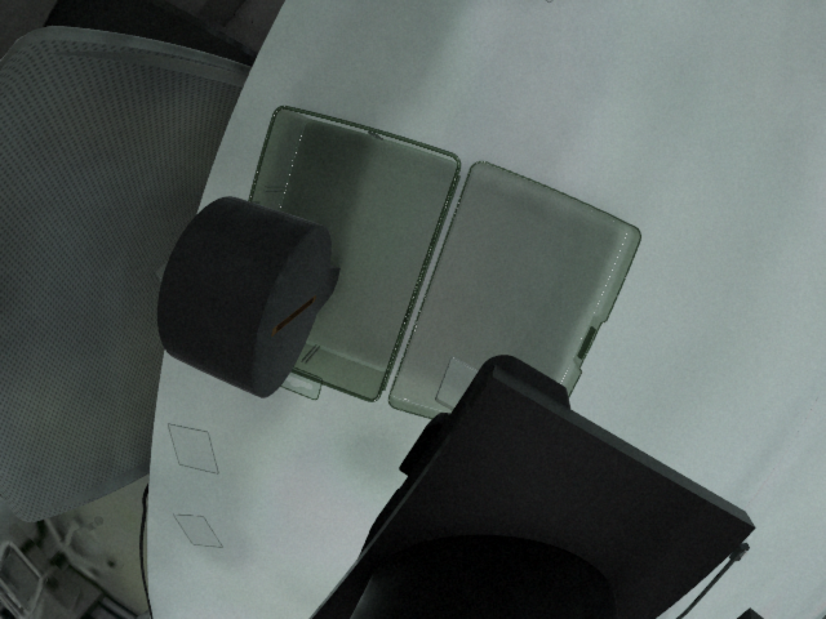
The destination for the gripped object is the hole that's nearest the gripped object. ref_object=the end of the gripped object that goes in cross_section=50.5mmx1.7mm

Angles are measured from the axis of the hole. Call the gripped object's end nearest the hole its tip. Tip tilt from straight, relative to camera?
2.5° away from the camera.
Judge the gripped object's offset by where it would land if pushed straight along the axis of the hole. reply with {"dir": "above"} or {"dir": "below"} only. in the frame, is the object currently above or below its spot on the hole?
{"dir": "below"}
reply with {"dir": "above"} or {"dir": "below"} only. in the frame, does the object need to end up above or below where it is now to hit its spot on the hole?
{"dir": "above"}
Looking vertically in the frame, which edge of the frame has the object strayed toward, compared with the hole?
The bottom edge
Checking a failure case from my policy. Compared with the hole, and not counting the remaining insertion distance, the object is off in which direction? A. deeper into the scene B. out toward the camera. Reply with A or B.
B
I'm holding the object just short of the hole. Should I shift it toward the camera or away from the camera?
I should shift it away from the camera.
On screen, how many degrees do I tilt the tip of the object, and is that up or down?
10.4°, down
